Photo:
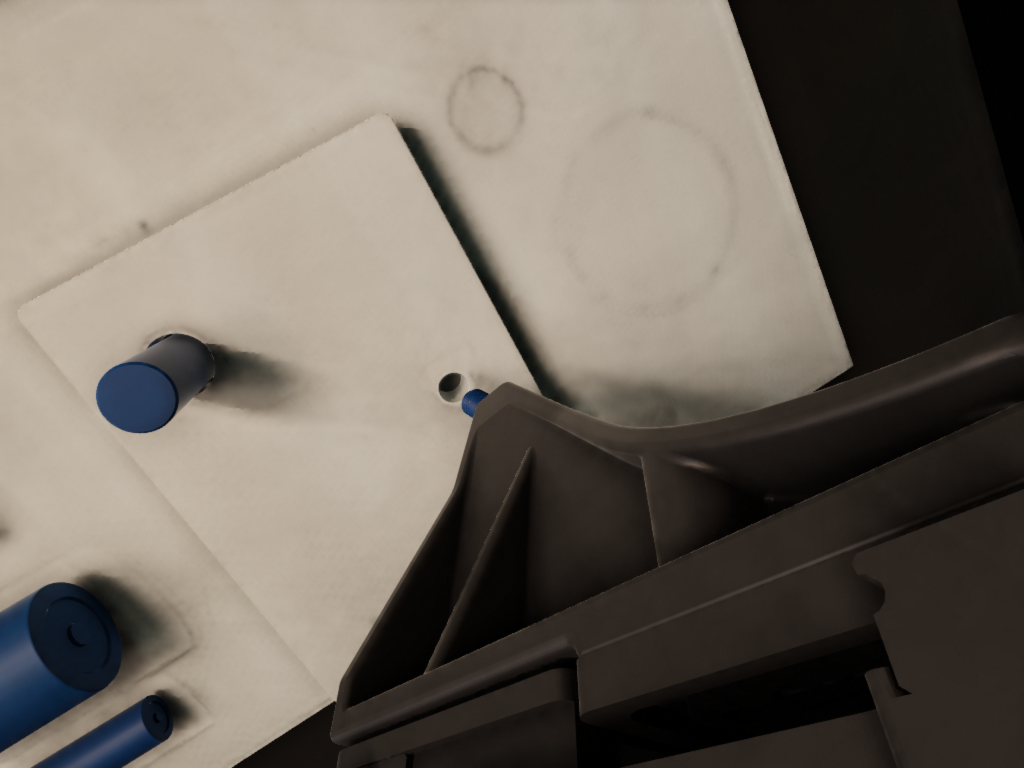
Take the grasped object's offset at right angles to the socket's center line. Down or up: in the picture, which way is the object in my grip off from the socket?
down

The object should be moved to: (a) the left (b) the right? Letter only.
a
